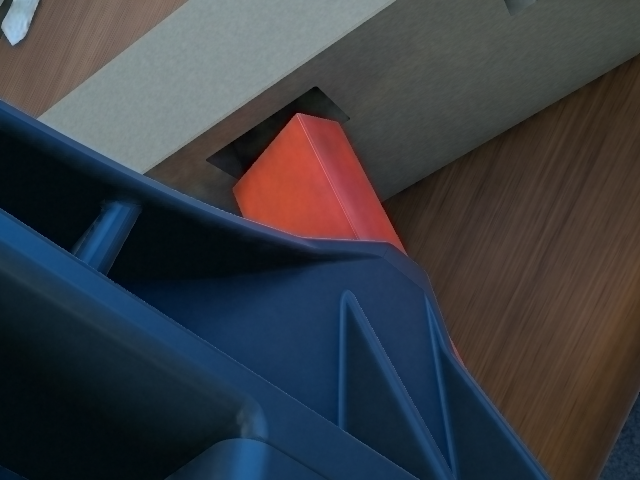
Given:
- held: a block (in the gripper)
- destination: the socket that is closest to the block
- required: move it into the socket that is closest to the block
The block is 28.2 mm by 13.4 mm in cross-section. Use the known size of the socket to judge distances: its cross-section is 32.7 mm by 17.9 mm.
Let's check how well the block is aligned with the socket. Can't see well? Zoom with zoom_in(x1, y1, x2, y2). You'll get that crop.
zoom_in(110, 0, 410, 300)
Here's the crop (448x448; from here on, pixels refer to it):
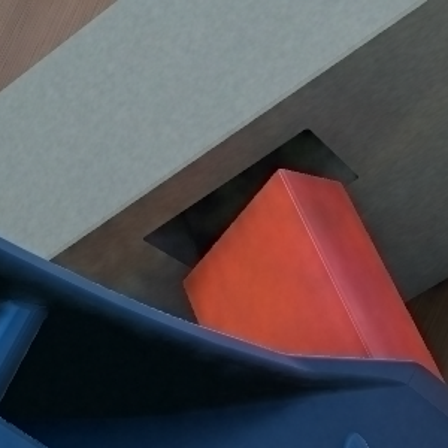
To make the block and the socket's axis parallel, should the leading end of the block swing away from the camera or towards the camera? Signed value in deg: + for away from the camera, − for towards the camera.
+1.4
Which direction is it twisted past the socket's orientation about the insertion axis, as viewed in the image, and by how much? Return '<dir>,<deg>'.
counterclockwise,20.4
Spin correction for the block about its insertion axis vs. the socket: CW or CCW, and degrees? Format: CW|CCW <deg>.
CW 20.4
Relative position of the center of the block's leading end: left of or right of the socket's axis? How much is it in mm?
left, 0.3 mm
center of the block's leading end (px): (259, 232)
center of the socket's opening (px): (252, 207)
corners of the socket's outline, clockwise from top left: (141, 238), (307, 127), (359, 177), (204, 276)
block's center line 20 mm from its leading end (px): (305, 333)
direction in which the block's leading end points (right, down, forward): [-0.38, -0.83, 0.42]
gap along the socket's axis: 5.2 mm
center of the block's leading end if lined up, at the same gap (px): (261, 232)
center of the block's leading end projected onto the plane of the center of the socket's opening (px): (250, 207)
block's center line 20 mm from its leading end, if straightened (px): (297, 335)
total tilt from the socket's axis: 4.0°
